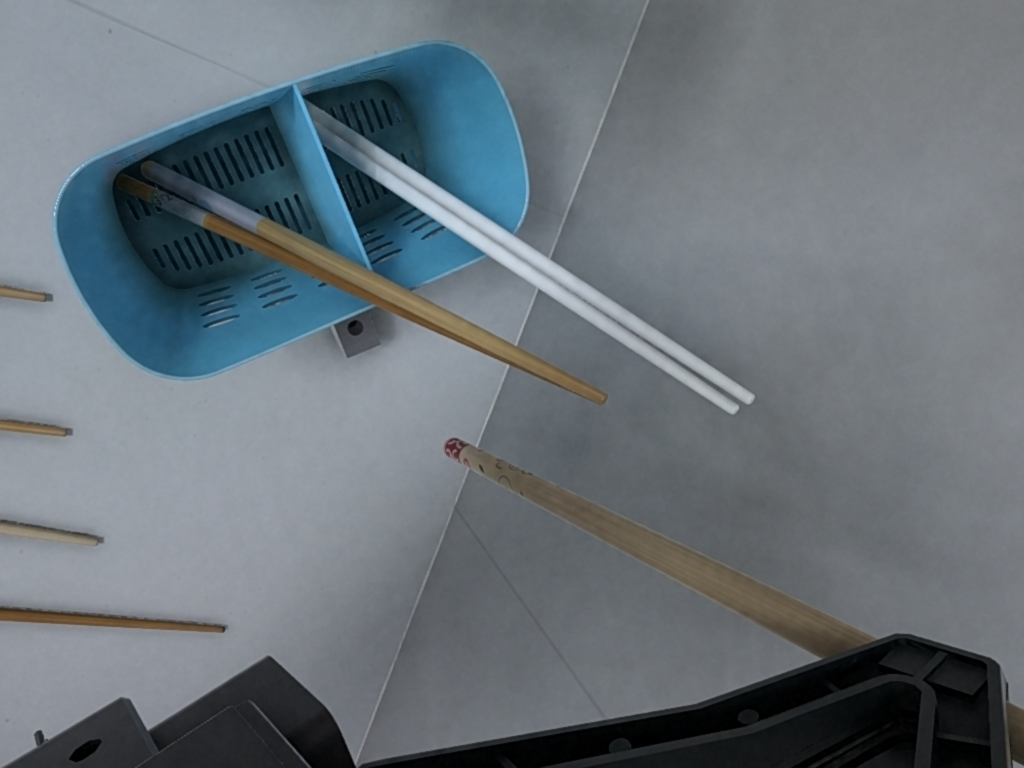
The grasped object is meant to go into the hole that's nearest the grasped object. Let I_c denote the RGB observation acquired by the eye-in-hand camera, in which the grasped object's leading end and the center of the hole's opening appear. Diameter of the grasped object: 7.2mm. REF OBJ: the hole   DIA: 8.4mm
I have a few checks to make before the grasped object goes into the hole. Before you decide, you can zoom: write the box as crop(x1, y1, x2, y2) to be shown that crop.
crop(270, 280, 530, 540)
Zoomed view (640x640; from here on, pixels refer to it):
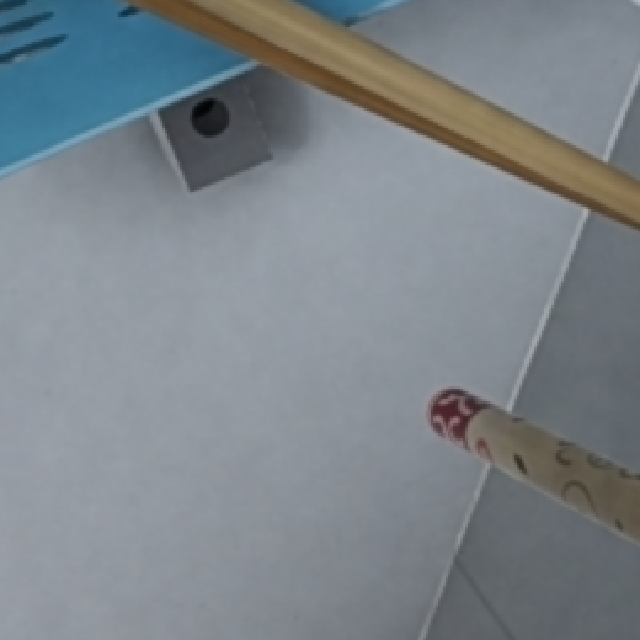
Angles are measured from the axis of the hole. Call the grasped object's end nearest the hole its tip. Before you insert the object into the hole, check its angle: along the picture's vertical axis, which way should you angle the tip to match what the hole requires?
Up
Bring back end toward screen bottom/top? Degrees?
Toward screen bottom, 11°
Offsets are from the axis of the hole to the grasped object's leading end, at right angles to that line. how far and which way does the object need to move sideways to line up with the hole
2.2 mm left
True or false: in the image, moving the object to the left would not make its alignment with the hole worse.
True
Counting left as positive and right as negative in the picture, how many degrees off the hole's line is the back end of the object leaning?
-4°
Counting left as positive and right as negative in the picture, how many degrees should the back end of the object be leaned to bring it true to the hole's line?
4°
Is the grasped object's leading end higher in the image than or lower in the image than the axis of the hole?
Lower
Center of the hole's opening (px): (210,118)
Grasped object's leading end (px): (447,411)
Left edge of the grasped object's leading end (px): (423,416)
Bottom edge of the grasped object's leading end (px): (450,436)
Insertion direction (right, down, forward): [-0.38, -0.32, 0.87]
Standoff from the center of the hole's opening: 156.2 mm
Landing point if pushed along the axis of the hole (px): (221,128)
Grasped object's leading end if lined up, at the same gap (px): (432,396)
